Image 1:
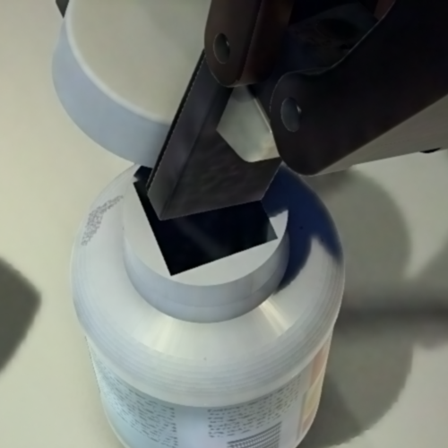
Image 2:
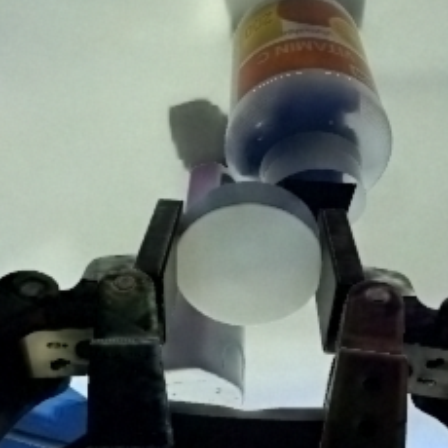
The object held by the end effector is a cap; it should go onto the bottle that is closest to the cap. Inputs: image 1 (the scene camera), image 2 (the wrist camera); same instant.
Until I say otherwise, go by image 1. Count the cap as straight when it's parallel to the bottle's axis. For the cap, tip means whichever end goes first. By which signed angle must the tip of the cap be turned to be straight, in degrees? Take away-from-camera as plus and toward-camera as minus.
+8°
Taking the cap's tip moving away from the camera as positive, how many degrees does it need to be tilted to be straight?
8°
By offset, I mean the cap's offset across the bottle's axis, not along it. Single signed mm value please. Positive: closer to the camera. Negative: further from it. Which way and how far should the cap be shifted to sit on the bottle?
18
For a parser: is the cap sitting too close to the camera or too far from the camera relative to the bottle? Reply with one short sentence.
It is too far from the camera.
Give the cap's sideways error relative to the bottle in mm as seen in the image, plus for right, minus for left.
-7 mm
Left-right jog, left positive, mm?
-7 mm
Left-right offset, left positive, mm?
7 mm
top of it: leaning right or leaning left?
right
